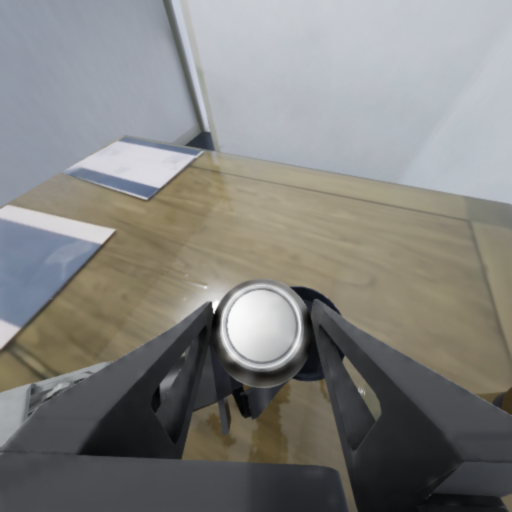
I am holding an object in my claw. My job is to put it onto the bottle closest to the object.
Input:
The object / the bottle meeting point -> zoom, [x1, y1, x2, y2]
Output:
[150, 230, 410, 490]
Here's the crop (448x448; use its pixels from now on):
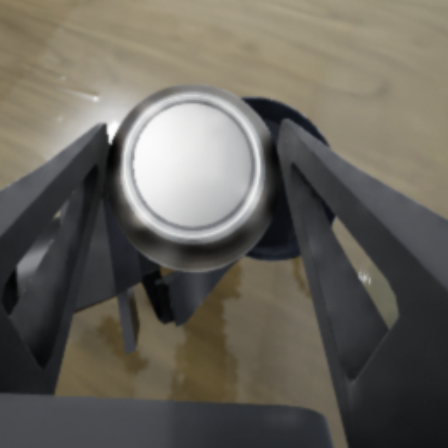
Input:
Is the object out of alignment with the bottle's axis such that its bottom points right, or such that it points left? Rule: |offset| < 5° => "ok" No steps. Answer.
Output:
ok
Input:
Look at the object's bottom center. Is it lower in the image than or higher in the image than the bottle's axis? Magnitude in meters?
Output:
0.0000 m
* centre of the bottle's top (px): [260, 167]
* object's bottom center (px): [192, 166]
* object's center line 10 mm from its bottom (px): [192, 159]
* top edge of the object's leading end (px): [191, 89]
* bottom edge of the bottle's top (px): [272, 262]
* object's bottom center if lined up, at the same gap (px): [261, 165]
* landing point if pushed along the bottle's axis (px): [192, 168]
